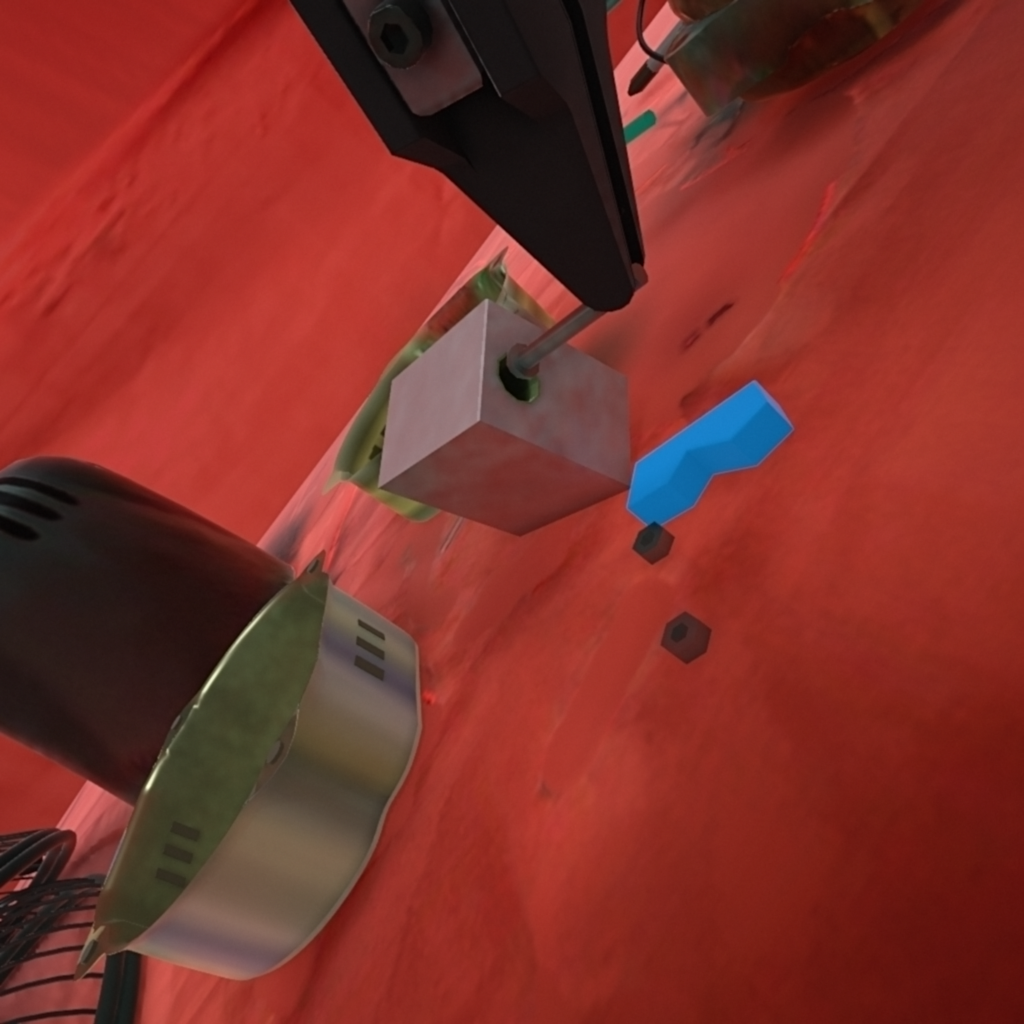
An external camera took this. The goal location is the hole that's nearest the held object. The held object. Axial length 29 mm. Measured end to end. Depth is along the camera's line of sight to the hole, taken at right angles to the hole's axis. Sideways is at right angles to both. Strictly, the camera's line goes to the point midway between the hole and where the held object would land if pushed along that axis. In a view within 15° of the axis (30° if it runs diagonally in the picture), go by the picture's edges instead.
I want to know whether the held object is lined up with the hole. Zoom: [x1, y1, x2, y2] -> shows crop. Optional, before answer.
[440, 300, 630, 490]
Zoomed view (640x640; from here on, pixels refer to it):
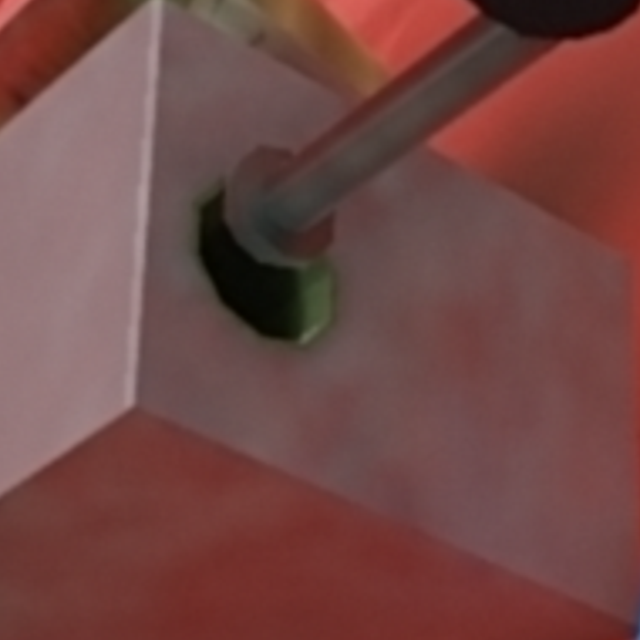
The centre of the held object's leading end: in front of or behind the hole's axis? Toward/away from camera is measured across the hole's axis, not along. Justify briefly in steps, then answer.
Leading end at (257, 224), hole at (265, 263)
Gap along the axis ≈ 2.4 mm
Pushed straight in, it lands at (229, 244)
Its miss has a component of 19.5 px toward the viewer
Scale that way ≈ 12.79 px/mm
Offset = 19.5 / 12.79 = 1.5 mm
So: In front
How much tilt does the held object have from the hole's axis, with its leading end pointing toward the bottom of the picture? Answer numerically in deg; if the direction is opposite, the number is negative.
+1
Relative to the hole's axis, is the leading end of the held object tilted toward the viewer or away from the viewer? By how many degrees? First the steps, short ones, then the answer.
Leading end at (257, 224)
10 mm back along its center line: (384, 129)
If it were straight, that would be at (389, 129)
The difference has a component of 3.2 px toward the viewer
At about 12.79 px/mm, that's 3.2 / 12.79 = 0.3 mm
Its tail end leans asin(0.3 / 10) = 2° that way, so its leading end points away from the viewer
So: Away, 2 degrees
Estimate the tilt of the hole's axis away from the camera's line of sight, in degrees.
49 degrees
